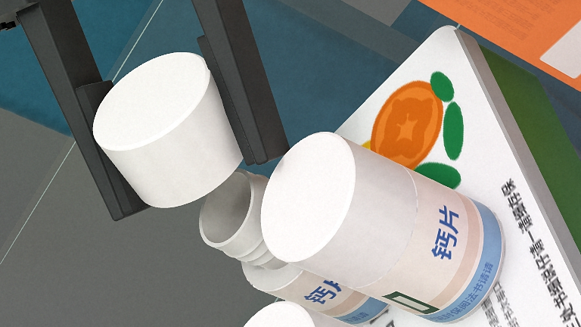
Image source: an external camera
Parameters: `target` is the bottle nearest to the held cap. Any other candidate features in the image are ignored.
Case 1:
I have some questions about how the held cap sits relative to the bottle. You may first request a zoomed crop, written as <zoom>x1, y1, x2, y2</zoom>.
<zoom>0, 47, 280, 327</zoom>
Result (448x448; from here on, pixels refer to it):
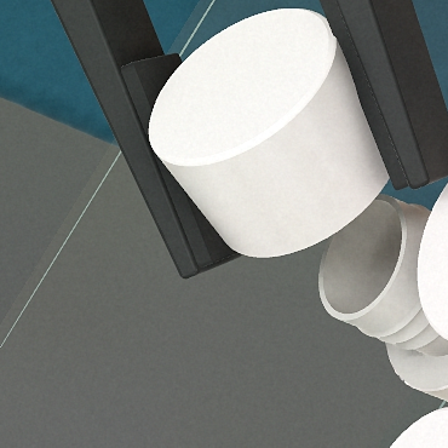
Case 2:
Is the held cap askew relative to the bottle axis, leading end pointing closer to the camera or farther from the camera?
Farther
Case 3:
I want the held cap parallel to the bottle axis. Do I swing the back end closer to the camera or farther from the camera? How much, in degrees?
Farther, 4°
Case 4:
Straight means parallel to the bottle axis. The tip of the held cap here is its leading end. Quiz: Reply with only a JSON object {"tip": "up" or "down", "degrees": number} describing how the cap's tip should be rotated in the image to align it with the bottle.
{"tip": "up", "degrees": 24}
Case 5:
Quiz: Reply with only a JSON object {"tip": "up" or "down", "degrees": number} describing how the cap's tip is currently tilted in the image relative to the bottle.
{"tip": "down", "degrees": 24}
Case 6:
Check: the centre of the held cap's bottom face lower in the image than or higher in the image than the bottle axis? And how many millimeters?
Higher, 10 mm
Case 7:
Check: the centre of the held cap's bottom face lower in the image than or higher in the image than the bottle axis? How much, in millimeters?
Higher, 10 mm
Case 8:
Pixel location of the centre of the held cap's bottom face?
(310, 178)
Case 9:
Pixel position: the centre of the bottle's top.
(361, 256)
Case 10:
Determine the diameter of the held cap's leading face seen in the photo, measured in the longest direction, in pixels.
212 px
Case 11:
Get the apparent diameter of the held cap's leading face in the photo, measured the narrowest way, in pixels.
116 px
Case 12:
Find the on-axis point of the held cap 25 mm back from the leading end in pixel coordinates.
(243, 88)
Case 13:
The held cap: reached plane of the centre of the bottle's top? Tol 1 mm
No
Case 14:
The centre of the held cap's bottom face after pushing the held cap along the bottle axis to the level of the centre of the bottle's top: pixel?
(383, 210)
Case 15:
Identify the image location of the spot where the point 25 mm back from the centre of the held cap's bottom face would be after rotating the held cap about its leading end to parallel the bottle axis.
(207, 133)
